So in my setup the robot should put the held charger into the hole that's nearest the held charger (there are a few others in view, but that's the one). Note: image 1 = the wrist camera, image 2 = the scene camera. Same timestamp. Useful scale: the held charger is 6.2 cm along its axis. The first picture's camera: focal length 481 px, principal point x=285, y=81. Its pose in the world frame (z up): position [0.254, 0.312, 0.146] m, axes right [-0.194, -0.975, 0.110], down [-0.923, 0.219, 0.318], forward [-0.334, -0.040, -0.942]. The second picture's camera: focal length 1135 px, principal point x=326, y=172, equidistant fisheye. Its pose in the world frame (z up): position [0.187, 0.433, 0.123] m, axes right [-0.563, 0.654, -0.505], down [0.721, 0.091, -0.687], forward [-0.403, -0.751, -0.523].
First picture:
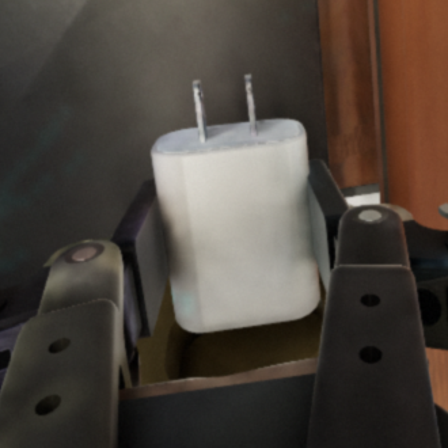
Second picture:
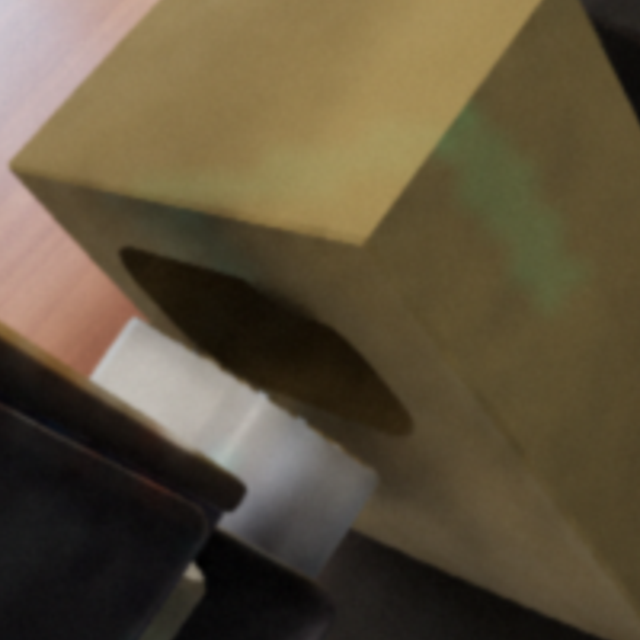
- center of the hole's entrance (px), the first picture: x=245, y=329
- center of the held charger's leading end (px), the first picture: x=248, y=299
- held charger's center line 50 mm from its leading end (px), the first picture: x=228, y=123
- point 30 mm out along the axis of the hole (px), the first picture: x=218, y=237
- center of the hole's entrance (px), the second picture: x=257, y=340
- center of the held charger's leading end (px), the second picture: x=252, y=392
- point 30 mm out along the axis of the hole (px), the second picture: x=100, y=546
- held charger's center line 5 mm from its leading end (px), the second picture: x=228, y=427
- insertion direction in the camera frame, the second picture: [0.56, -0.72, 0.40]
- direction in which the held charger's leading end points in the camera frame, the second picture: [0.55, -0.80, 0.23]
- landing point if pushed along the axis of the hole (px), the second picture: x=272, y=365
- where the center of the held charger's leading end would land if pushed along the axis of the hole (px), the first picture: x=252, y=310
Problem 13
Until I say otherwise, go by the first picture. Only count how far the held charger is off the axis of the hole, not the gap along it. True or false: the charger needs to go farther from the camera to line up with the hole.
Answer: False
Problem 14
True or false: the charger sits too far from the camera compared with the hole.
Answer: True
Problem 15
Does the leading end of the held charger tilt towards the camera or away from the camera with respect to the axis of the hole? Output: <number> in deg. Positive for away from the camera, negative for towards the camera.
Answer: -8
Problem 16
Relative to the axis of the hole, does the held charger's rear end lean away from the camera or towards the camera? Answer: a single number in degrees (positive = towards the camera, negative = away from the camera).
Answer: -8
